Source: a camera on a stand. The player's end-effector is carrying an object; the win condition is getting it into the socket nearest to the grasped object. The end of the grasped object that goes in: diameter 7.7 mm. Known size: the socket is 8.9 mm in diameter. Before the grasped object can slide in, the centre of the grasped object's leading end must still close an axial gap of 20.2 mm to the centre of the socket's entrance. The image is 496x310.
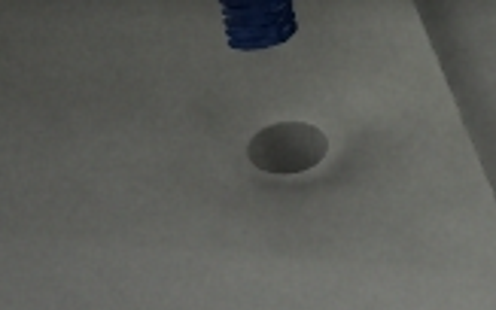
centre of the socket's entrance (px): (287, 146)
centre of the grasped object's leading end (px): (263, 36)
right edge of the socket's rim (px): (327, 141)
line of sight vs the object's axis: 70°
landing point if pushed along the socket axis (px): (284, 177)
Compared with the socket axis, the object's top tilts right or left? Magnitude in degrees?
left, 3°
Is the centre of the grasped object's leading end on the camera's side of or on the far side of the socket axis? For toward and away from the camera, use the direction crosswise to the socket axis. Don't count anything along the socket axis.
camera's side
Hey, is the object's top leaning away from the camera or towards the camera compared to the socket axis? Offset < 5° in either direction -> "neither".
away
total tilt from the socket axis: 18°
